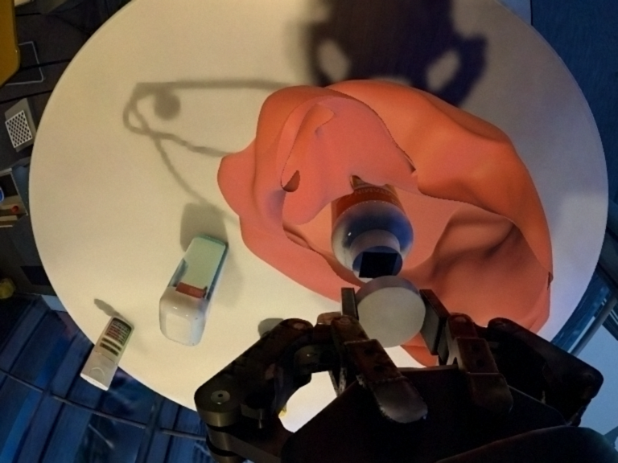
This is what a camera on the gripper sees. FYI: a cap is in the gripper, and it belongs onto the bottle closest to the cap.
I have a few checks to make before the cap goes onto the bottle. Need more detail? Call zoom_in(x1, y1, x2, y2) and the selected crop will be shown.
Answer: zoom_in(290, 220, 440, 370)
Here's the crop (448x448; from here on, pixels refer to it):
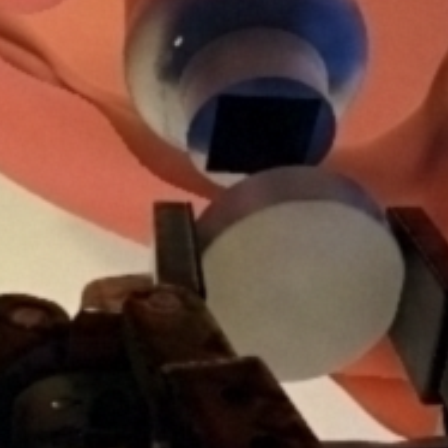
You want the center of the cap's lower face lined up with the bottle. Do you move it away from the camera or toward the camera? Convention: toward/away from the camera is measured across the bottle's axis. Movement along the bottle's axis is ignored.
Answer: Toward
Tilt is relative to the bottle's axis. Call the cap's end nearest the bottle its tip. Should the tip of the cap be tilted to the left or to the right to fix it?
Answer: The tip should be tilted to the right.
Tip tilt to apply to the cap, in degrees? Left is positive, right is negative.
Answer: -3.0°
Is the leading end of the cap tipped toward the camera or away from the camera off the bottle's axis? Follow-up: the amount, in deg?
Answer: Away, 17.7°
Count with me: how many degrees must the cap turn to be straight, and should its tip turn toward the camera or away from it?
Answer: 17.7 degrees, toward the camera.
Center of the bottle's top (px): (262, 137)
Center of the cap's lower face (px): (287, 261)
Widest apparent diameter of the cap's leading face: 211 px
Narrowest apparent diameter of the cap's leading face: 175 px
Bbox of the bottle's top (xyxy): [186, 76, 336, 190]
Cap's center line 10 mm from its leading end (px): (296, 290)
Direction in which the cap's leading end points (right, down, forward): [0.08, -0.30, 0.95]
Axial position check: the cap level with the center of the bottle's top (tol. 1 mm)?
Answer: No
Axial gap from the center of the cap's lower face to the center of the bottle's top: 28 mm
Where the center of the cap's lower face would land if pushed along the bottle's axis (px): (268, 159)
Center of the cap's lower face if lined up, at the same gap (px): (282, 239)
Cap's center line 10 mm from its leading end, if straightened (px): (295, 303)
